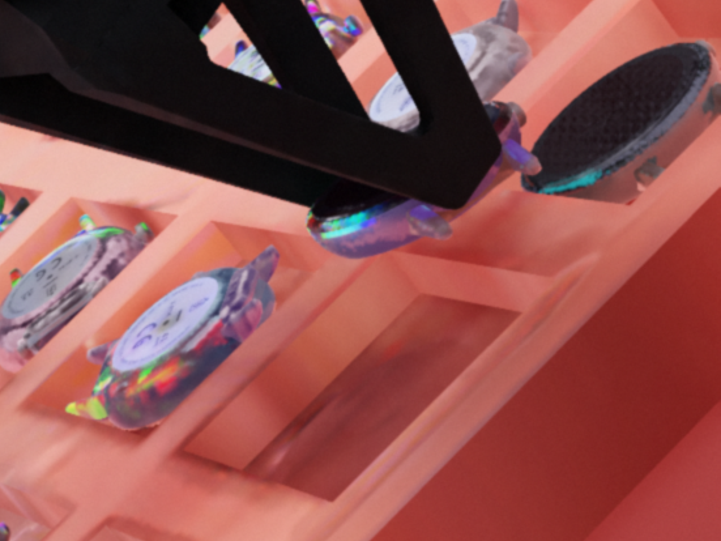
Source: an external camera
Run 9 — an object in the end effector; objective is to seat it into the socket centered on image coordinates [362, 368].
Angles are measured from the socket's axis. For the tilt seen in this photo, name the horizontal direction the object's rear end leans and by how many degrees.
Right, 8°
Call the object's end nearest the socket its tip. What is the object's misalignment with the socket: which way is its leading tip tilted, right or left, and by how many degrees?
Left, 8 degrees
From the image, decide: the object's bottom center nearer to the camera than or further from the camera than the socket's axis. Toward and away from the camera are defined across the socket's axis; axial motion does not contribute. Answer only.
further
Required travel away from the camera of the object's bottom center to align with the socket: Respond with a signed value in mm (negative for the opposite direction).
-11
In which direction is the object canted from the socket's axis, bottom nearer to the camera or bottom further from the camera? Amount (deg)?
6 degrees nearer
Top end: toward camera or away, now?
away
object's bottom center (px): (433, 210)
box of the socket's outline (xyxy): [182, 247, 558, 506]
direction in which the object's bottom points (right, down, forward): [0.51, 0.83, 0.23]
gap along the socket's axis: 11 mm
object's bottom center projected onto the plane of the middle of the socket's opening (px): (468, 253)
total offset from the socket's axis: 30 mm
